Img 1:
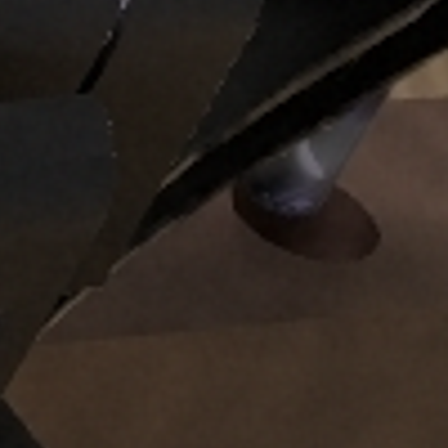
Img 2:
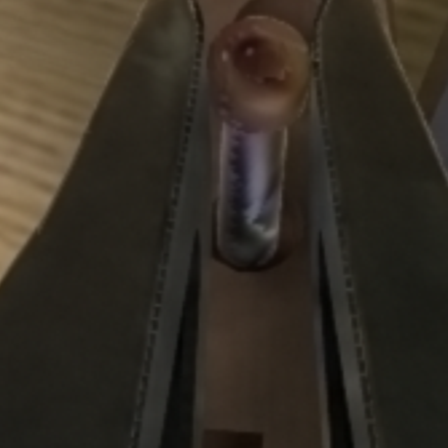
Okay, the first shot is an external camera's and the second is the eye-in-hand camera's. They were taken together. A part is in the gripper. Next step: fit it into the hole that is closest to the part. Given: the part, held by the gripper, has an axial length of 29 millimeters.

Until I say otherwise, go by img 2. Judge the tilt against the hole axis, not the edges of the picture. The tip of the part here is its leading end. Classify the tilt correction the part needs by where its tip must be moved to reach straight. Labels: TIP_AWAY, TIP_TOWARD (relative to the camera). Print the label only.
TIP_TOWARD
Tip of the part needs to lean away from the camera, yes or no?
No
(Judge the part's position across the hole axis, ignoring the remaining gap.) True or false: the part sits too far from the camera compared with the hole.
False
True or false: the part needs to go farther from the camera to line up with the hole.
True
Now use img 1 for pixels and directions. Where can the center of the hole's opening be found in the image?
(304, 213)
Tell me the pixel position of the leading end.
(277, 189)
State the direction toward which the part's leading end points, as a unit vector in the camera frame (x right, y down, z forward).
[-0.44, 0.73, 0.52]
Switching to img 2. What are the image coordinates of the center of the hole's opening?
(252, 226)
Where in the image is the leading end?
(247, 243)
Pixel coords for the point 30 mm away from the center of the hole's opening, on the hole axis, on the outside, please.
(204, 30)
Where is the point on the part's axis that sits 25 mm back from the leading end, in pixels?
(255, 81)
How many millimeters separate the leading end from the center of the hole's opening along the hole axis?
2.3 mm
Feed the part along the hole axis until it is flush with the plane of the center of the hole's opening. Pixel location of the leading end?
(250, 256)
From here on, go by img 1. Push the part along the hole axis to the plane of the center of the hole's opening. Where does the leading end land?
(265, 219)
